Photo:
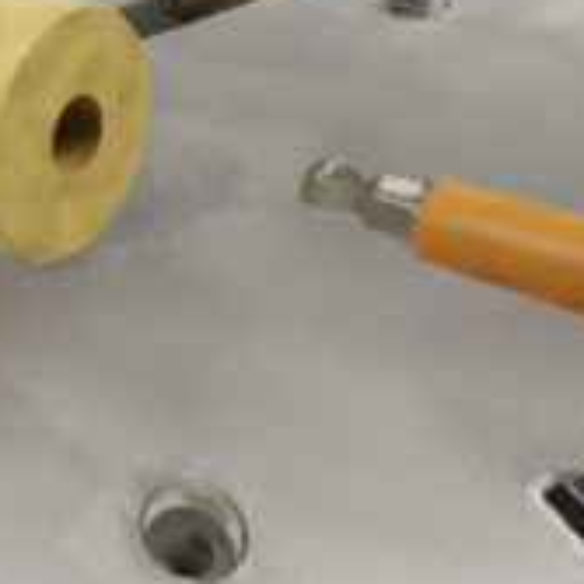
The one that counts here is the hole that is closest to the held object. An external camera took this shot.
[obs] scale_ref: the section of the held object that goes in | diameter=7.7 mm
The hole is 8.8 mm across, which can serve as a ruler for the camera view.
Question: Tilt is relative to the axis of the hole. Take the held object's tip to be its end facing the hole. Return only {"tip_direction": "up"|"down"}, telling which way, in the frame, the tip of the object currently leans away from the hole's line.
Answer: {"tip_direction": "up"}
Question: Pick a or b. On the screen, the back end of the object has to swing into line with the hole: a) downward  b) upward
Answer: b
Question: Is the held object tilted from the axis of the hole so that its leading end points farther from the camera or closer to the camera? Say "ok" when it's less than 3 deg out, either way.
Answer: farther
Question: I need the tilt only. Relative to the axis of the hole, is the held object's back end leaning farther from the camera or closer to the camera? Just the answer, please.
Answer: closer
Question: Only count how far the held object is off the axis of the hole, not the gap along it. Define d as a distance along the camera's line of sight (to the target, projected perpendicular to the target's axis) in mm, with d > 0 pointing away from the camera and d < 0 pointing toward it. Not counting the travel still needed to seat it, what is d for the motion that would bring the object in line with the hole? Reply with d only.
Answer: -9.0
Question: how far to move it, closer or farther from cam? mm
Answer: closer, 9.0 mm
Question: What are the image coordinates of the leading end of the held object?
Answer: (310, 182)
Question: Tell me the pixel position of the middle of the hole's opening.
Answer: (78, 135)
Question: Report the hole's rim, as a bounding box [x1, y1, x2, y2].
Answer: [51, 94, 102, 175]
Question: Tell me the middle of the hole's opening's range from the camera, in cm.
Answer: 10.3 cm
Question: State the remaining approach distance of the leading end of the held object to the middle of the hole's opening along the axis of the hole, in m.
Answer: 0.0215 m
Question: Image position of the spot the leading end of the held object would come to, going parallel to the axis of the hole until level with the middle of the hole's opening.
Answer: (125, 133)
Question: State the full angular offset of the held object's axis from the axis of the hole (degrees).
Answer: 5 deg
